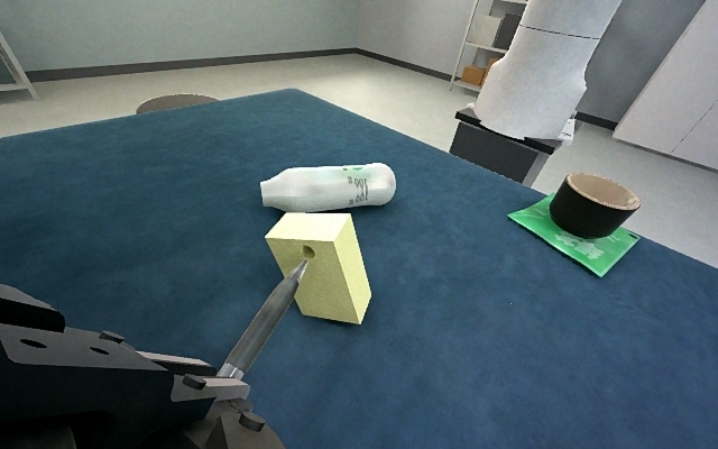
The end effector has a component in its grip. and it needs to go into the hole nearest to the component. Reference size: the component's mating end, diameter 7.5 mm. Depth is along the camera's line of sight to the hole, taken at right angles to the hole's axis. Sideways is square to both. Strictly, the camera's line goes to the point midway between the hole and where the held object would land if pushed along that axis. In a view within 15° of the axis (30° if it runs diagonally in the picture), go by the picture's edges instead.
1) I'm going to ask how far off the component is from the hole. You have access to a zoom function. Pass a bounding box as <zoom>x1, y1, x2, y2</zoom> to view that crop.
<zoom>230, 210, 350, 330</zoom>
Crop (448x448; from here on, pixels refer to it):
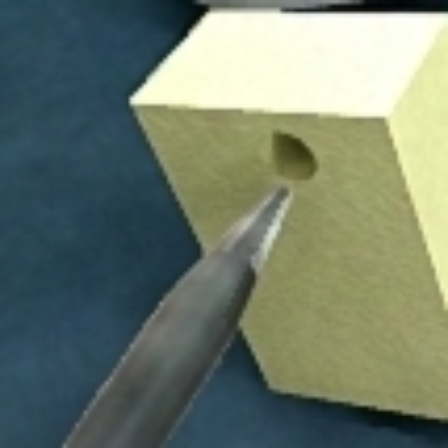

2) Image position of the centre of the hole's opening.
(287, 156)

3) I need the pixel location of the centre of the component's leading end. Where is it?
(283, 191)

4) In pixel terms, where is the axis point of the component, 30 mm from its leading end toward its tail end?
(157, 380)

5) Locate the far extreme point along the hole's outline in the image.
(275, 173)

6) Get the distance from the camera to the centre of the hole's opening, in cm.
14.7 cm

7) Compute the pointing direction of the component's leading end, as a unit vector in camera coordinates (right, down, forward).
[0.37, -0.66, 0.66]

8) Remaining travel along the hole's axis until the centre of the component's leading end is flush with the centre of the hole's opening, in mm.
3 mm

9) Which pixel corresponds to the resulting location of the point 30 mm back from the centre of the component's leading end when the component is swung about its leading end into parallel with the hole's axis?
(164, 369)

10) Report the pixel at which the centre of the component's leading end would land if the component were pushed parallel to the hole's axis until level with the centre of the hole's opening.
(292, 177)

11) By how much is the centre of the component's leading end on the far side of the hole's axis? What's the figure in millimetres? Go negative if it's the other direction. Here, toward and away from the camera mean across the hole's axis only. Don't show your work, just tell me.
3

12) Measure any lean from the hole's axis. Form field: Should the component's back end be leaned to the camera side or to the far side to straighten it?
The back end should be leaned 7° to the camera side.
